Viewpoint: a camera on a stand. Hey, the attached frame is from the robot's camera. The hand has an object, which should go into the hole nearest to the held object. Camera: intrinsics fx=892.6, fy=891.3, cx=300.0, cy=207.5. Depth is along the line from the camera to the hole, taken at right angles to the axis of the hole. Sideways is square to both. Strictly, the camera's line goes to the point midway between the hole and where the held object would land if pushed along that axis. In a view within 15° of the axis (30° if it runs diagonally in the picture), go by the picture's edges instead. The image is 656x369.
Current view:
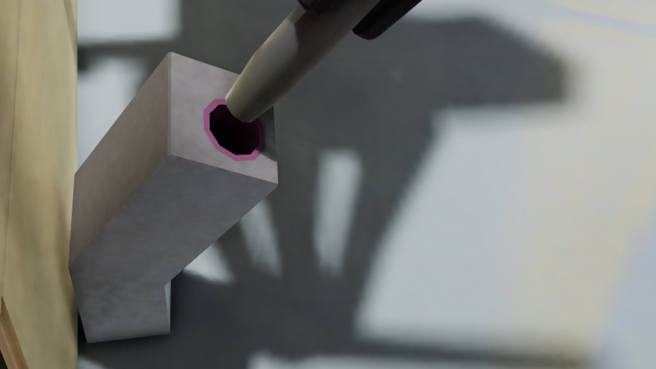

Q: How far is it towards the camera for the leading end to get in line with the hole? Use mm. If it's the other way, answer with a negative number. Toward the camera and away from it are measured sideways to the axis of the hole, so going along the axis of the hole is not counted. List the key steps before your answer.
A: Leading end at (240,107), hole at (234,129)
Gap along the axis ≈ 2.6 mm
Pushed straight in, it lands at (233,115)
Its miss has a component of 8.9 px further from the camera
Scale that way ≈ 3.97 px/mm
Offset = 8.9 / 3.97 = 2.2 mm
Answer: 2.2
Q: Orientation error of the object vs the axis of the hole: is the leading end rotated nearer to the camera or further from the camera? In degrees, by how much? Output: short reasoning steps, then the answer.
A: Leading end at (240,107)
20 mm back along its center line: (308,34)
If it were straight, that would be at (301,42)
The difference has a component of 12.2 px further from the camera
At about 3.83 px/mm, that's 12.2 / 3.83 = 3.2 mm
Its tail end leans asin(3.2 / 20) = 9° that way, so its leading end points nearer to the camera
Answer: nearer, 9 deg
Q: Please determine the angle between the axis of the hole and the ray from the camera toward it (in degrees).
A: 45 deg
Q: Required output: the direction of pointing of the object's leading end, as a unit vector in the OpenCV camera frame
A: [-0.60, 0.54, 0.59]
